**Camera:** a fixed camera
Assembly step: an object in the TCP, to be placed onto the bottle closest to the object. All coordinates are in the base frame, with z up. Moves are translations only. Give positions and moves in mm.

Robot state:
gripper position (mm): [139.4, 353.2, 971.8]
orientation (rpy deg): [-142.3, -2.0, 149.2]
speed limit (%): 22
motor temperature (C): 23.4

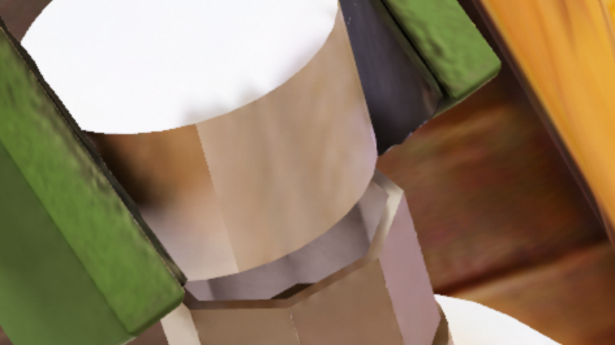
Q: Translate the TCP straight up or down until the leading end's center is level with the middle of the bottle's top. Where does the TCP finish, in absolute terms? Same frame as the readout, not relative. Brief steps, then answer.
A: Now at [139.4, 353.2, 971.8]
Move by [0.0, 0.0, -6.2]
x: 139.4 + 0.0 = 139.4
y: 353.2 + 0.0 = 353.2
z: 971.8 - 6.2 = 965.6
Answer: [139.4, 353.2, 965.6]

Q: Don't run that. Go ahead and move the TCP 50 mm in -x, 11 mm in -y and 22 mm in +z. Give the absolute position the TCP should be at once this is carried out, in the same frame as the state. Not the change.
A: [89.4, 342.2, 993.8]

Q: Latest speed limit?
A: 22%
